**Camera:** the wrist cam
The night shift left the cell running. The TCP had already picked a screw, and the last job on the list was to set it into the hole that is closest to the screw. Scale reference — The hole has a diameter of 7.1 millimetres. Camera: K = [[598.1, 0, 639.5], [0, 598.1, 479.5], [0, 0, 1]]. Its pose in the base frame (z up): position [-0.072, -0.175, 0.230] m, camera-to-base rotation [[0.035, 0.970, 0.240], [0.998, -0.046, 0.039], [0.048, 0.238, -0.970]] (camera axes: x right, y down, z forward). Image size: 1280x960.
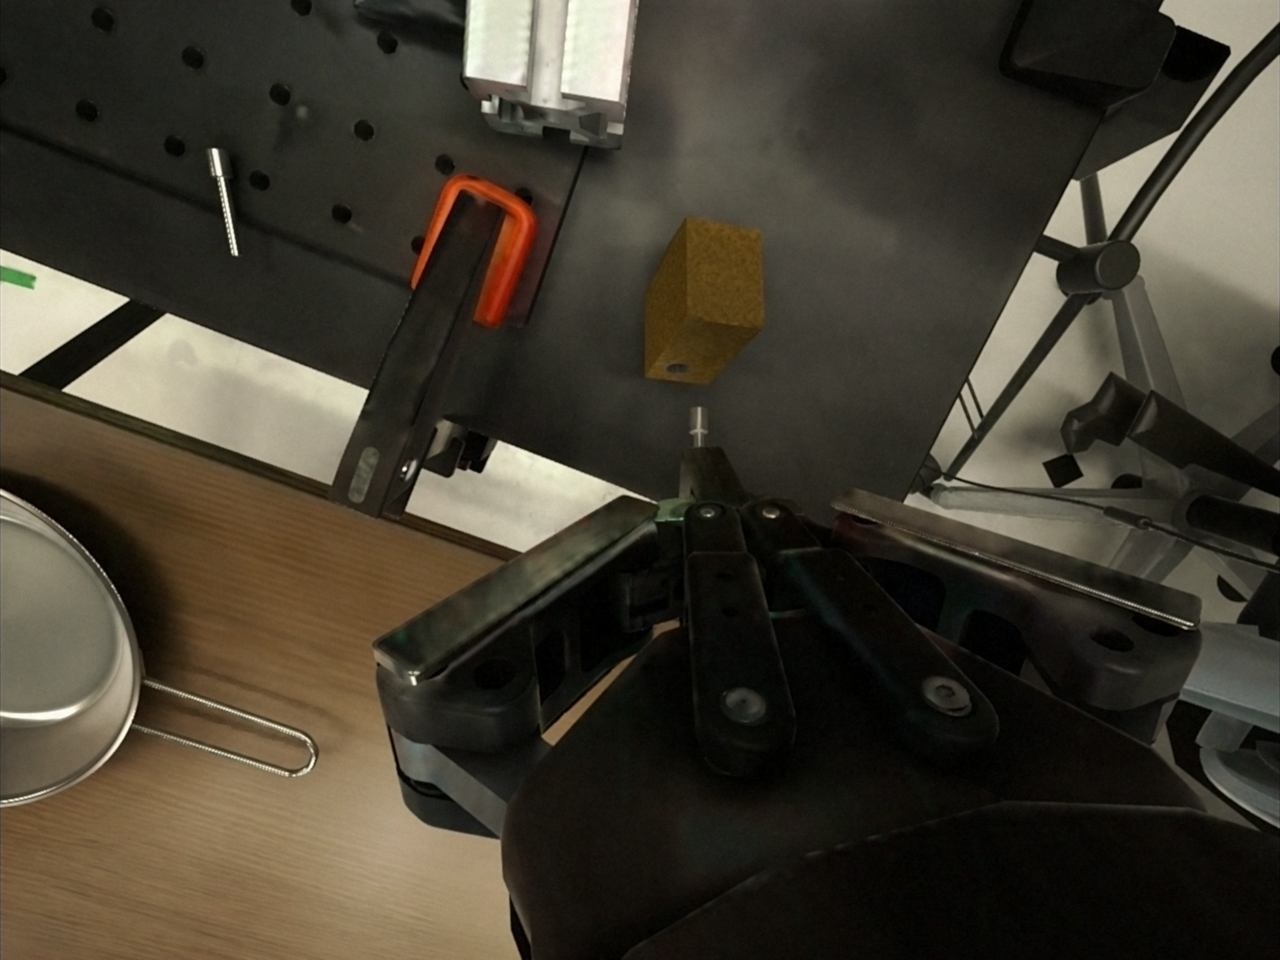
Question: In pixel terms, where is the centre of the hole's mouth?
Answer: (677, 368)
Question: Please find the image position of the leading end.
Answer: (698, 409)
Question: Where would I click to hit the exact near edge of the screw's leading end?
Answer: (698, 406)
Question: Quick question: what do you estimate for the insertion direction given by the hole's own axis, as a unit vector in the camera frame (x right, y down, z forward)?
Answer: [0.01, -0.97, 0.23]
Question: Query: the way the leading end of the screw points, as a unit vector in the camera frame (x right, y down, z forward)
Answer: [0.00, -0.97, 0.22]
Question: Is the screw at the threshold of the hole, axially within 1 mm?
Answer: no
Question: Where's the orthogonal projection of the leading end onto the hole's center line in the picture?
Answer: (677, 407)
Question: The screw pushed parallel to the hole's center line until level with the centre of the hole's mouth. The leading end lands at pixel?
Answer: (697, 371)
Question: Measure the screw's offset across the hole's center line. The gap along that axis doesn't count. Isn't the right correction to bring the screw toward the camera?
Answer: Yes
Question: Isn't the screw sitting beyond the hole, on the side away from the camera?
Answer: Yes
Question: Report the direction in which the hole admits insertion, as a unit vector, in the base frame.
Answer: [-0.89, 0.06, -0.45]
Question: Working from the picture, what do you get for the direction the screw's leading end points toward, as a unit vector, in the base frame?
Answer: [-0.89, 0.05, -0.45]
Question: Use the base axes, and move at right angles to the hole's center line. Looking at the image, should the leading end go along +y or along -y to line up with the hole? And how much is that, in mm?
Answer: 6.3 mm -y
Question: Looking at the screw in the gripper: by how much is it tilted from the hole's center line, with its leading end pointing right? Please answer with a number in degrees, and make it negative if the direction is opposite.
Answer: 0
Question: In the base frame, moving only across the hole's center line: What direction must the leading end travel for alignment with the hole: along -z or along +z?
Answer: +z
